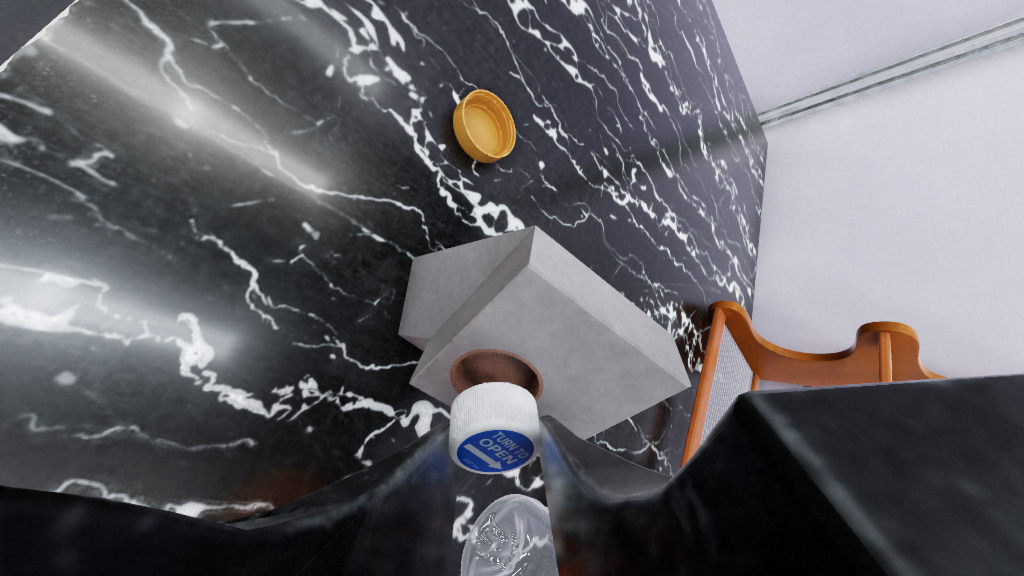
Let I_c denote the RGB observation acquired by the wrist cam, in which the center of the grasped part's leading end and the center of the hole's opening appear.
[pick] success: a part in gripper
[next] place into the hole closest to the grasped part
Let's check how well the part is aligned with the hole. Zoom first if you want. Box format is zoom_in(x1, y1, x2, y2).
zoom_in(390, 340, 580, 530)
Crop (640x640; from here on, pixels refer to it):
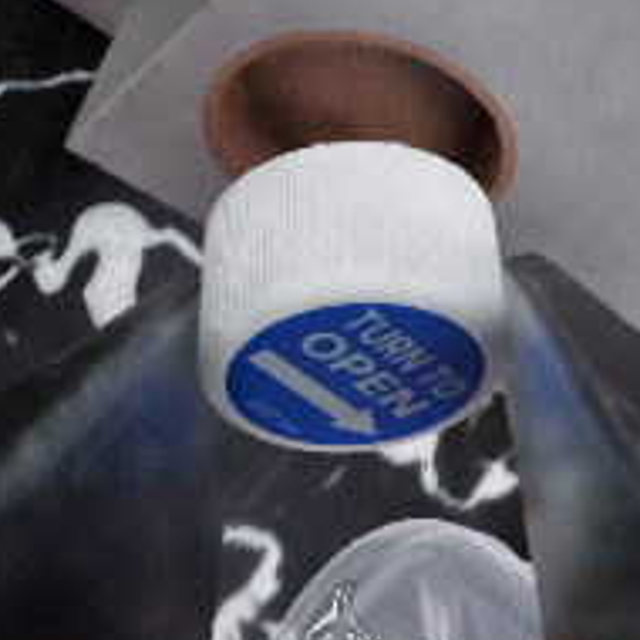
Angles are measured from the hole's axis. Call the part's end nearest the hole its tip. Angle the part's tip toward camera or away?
toward
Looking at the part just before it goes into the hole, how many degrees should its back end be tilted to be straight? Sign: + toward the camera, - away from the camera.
-2°
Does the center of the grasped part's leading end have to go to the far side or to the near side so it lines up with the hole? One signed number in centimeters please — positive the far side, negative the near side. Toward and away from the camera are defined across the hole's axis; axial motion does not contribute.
-0.61
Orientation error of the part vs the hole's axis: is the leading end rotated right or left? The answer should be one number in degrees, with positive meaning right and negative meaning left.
-12
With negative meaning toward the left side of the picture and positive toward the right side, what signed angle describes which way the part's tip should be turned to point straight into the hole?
+12°
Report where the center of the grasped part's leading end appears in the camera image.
(350,234)
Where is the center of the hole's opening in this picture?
(357,143)
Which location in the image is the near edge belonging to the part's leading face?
(369,138)
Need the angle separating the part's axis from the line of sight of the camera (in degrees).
54
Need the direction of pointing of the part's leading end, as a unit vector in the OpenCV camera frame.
[-0.08, -0.57, 0.82]
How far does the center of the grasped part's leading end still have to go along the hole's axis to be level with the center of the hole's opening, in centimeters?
0.69 cm
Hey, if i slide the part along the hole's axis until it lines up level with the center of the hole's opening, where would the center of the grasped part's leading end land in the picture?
(361,180)
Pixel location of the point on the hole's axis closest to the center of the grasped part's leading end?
(345,197)
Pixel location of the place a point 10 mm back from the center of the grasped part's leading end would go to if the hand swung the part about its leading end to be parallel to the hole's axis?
(333,322)
